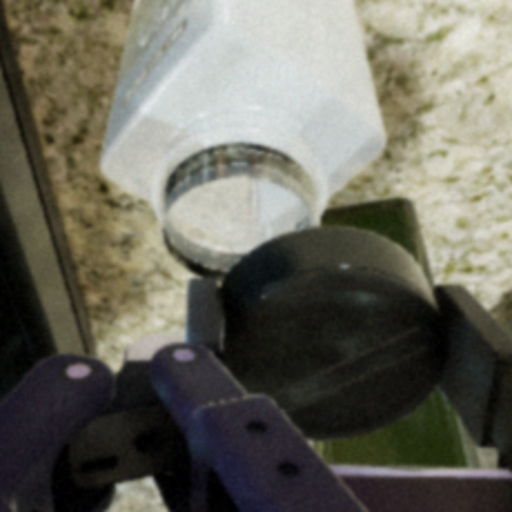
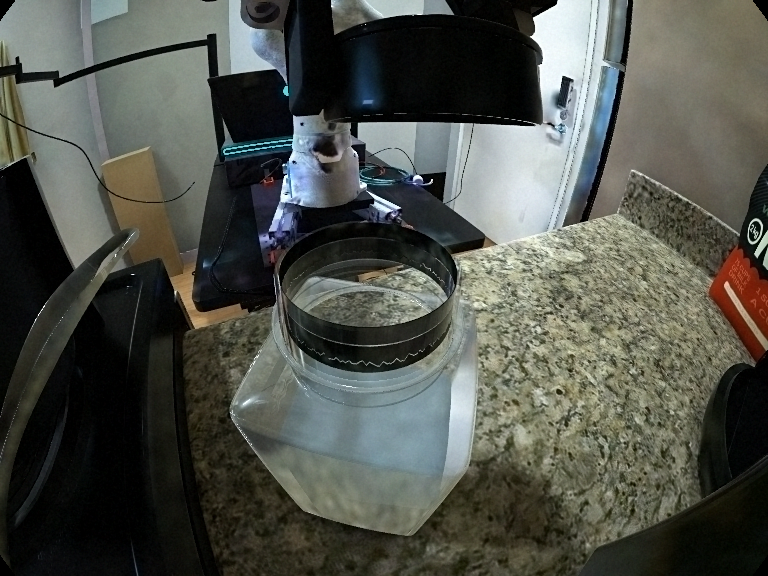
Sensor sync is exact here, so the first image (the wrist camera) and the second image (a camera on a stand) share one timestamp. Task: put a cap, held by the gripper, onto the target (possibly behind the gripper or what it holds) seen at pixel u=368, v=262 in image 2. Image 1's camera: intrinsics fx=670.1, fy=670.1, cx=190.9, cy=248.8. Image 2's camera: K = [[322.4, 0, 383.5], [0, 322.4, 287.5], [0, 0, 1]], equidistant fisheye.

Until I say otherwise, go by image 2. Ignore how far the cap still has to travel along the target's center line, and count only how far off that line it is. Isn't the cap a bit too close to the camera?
No
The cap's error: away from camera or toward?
Away from the camera.
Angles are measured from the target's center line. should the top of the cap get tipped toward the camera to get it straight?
yes
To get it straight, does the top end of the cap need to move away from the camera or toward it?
Toward
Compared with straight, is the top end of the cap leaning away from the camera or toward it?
Away
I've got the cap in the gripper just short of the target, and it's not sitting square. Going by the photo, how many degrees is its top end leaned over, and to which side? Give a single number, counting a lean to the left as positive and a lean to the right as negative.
4°
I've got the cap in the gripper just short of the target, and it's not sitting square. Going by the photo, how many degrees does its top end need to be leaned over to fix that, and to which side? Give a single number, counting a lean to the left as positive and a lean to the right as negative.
-4°
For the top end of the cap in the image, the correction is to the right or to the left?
right
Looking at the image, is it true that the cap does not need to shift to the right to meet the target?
Yes
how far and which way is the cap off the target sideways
14.3 mm right
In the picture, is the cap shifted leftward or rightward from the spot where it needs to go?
It's shifted rightward.
